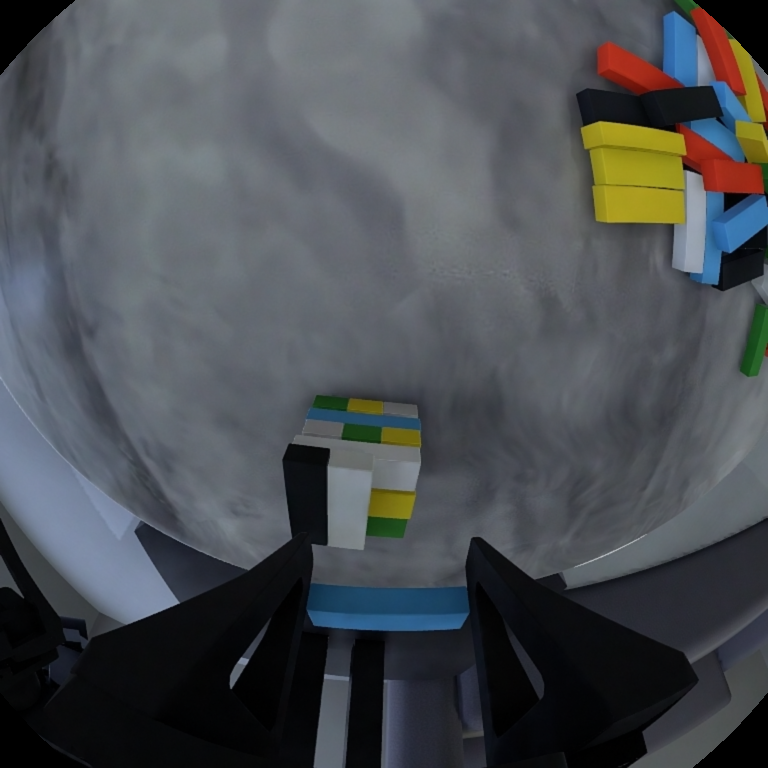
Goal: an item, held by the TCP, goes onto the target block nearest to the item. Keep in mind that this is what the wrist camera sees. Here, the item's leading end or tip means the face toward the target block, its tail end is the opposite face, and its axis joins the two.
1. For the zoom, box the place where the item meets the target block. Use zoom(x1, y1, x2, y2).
zoom(300, 450, 520, 670)
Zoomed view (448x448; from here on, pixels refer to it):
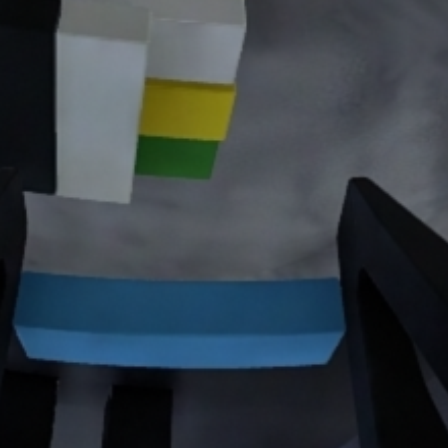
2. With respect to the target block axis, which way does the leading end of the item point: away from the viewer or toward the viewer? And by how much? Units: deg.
toward, 1 degree
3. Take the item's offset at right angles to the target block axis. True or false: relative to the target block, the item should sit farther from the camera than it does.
True
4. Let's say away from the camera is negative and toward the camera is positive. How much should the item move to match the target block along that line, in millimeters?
-2.0 mm
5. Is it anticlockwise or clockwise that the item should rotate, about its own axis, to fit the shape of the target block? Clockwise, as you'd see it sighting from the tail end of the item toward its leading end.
clockwise
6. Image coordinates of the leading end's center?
(179, 299)
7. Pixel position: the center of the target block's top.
(184, 115)
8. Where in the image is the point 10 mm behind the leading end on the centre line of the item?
(178, 352)
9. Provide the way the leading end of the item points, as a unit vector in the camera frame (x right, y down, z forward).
[0.02, -0.49, 0.87]
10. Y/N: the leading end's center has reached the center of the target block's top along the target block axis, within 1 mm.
no
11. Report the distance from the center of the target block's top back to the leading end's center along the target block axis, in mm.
44.6 mm
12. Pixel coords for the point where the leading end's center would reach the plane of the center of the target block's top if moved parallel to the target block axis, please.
(183, 109)
